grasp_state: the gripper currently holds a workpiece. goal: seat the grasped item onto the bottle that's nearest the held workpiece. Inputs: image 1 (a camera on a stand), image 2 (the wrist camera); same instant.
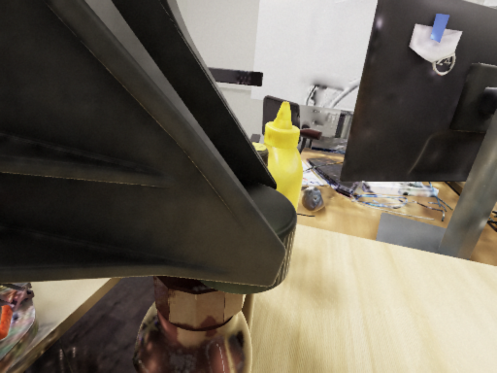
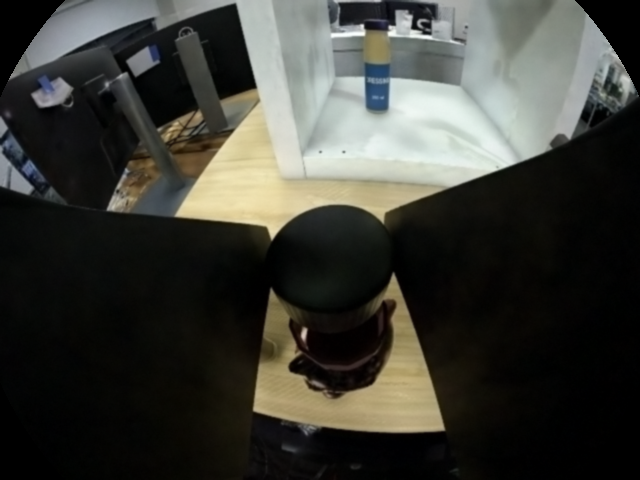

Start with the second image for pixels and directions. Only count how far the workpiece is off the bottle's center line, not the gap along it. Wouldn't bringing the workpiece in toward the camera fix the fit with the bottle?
Yes
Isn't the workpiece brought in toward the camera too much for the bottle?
No
